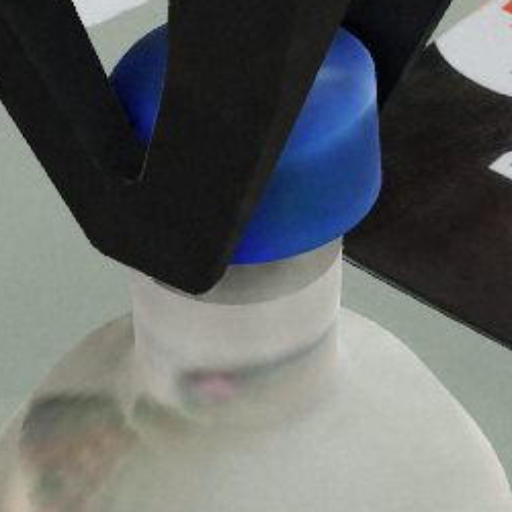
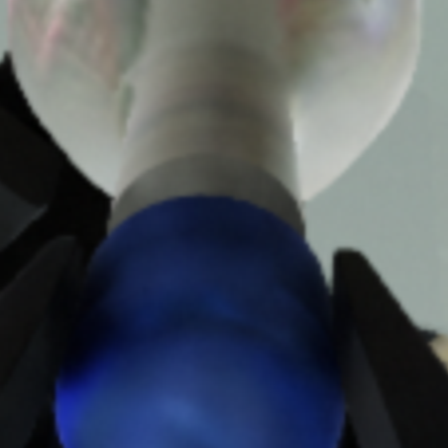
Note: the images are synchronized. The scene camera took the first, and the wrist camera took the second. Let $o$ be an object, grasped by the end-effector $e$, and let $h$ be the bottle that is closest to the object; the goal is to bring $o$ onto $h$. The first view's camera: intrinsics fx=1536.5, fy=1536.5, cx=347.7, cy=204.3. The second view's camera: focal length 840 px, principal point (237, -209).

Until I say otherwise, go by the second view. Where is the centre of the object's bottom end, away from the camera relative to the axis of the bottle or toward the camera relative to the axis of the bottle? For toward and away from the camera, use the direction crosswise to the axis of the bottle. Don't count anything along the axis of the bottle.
Away
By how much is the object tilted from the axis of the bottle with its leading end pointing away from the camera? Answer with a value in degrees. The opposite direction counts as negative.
5.9
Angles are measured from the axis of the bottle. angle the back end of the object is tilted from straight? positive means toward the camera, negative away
+5.9°
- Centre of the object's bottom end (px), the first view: (252, 183)
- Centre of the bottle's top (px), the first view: (235, 232)
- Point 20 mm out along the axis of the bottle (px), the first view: (233, 85)
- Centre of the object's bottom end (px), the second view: (205, 307)
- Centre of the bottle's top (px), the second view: (206, 238)
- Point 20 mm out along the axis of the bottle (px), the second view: (200, 393)
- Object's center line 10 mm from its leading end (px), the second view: (200, 381)
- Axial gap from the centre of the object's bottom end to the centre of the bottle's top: 8 mm
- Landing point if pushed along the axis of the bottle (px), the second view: (207, 253)
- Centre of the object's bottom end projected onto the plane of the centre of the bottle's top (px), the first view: (252, 238)
